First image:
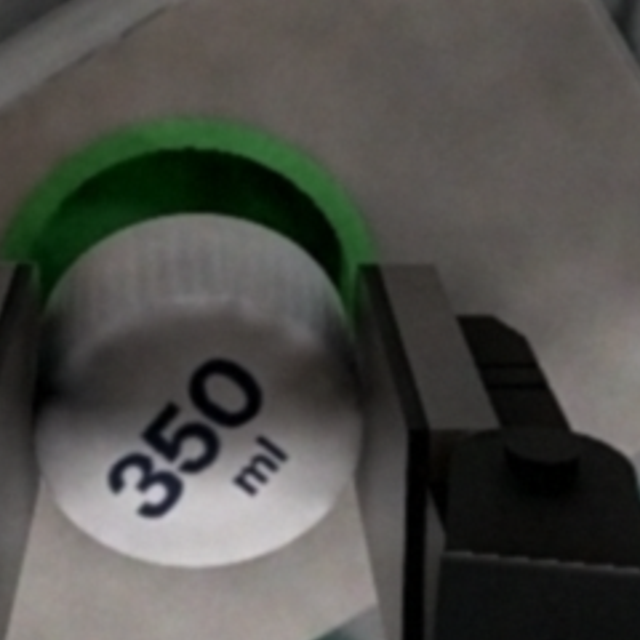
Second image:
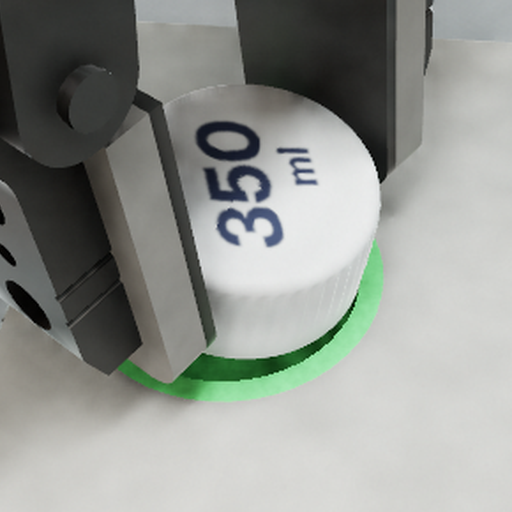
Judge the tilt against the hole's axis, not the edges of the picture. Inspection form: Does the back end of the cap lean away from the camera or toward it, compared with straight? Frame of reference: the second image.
The back end leans 8° toward the camera.

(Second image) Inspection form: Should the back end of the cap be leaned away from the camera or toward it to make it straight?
The back end should be leaned 8° away from the camera.

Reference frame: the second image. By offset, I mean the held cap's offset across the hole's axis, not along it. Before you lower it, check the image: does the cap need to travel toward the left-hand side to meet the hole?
Yes

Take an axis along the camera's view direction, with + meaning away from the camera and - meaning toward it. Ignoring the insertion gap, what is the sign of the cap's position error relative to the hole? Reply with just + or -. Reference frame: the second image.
-

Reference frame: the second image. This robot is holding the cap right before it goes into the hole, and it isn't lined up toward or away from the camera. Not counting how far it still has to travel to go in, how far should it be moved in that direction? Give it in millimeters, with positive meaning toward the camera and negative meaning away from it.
-1.1 mm

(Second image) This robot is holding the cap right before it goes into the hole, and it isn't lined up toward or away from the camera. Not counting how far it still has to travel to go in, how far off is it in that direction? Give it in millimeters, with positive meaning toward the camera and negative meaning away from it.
+1.1 mm

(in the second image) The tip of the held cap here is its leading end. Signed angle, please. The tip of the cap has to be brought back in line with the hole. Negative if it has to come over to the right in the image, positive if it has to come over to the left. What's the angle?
-7°
